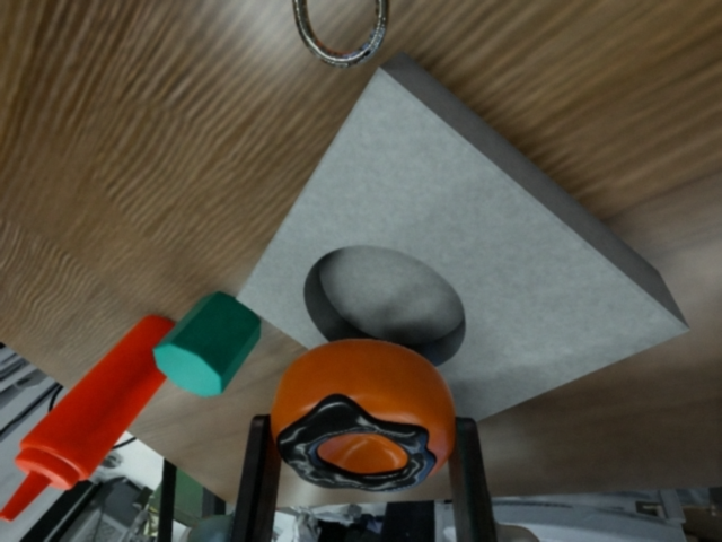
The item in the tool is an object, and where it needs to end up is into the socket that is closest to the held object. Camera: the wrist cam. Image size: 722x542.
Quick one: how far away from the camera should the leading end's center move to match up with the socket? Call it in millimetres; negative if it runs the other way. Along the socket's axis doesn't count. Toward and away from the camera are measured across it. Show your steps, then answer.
Leading end at (364, 387), socket at (380, 316)
Gap along the axis ≈ 20.2 mm
Pushed straight in, it lands at (379, 346)
Its miss has a component of 28.5 px farther from the camera
Scale that way ≈ 1.75 px/mm
Offset = 28.5 / 1.75 = 16.3 mm
So: -16.3
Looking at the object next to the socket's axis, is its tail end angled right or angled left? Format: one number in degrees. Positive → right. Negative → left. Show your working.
Leading end at (364, 387)
20 mm back along its center line: (363, 441)
If it were straight, that would be at (347, 438)
The difference has a component of 16.3 px right
At about 3.17 px/mm, that's 16.3 / 3.17 = 5.1 mm
Its tail end leans asin(5.1 / 20) = 15° that way, so its leading end points left
So: 15
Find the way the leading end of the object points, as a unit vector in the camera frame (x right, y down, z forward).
[0.03, -0.61, 0.79]
